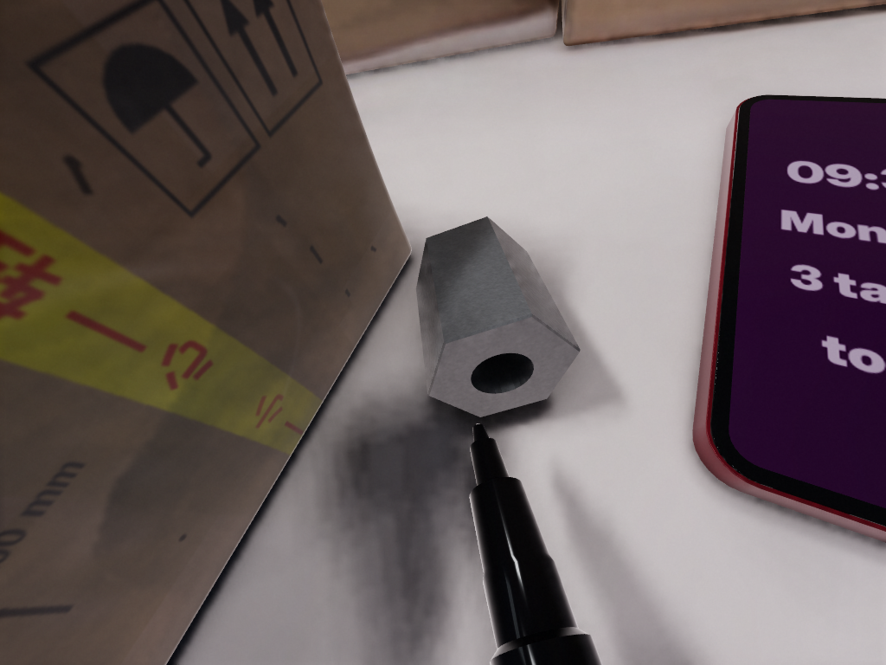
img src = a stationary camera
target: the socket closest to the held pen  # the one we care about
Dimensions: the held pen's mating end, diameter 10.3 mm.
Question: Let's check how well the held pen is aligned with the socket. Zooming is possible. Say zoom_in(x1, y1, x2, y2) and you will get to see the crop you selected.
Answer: zoom_in(280, 260, 660, 640)
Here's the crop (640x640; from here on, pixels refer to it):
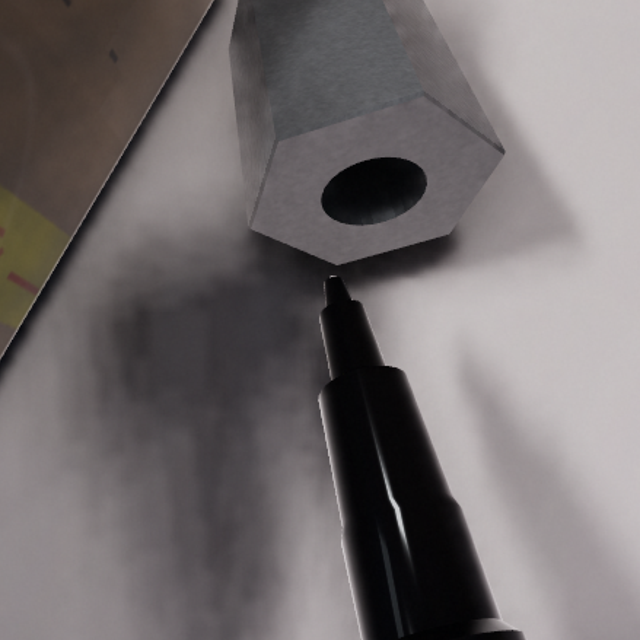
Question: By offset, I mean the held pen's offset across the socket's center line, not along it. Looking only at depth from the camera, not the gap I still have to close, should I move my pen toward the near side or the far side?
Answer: Toward the near side.
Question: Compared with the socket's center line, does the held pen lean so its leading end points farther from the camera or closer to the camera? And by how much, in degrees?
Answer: farther, 4°
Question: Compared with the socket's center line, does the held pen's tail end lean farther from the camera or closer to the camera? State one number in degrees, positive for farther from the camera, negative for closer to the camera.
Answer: -4
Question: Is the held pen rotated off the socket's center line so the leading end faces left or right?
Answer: left
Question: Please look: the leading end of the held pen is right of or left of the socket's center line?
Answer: left
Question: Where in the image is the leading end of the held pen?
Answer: (331, 275)
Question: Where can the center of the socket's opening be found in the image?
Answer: (374, 193)
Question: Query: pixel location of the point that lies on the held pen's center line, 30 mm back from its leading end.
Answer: (409, 553)
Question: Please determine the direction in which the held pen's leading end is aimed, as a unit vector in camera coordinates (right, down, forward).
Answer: [-0.16, -0.63, 0.76]
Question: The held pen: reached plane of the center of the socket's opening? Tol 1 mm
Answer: no
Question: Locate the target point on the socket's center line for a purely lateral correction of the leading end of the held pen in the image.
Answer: (393, 256)
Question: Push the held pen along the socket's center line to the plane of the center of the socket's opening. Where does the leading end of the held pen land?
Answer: (317, 212)
